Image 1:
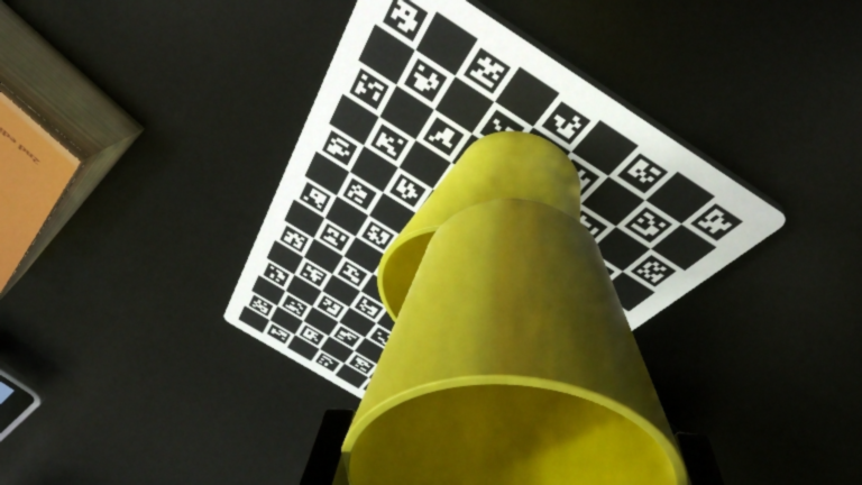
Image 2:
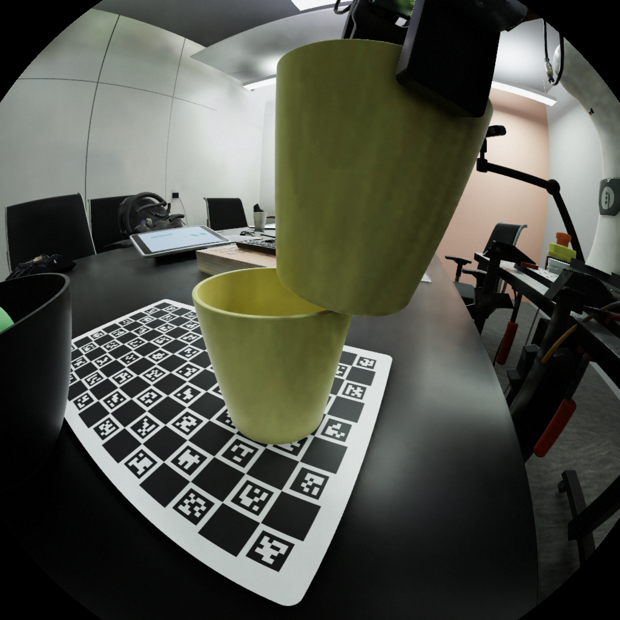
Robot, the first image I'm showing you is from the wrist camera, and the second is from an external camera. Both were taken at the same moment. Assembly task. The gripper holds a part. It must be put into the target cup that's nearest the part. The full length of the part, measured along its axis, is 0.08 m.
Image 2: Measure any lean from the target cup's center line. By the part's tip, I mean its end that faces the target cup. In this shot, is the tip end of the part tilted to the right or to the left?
It's tilted to the left.
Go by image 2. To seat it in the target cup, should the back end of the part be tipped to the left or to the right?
left
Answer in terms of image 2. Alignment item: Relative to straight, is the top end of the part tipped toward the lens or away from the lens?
The top end is tipped 11° toward the lens.
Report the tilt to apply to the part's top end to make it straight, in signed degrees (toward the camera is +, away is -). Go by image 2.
-11°
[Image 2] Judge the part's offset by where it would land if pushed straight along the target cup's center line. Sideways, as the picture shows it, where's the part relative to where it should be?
Too far right
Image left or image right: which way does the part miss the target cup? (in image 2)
Image right
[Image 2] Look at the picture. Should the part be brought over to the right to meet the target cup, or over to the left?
left
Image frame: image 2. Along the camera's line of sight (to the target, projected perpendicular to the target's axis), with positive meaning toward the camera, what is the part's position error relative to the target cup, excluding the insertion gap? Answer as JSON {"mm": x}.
{"mm": 11}
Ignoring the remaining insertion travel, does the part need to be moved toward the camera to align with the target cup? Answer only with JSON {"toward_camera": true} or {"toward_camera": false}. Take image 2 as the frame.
{"toward_camera": false}
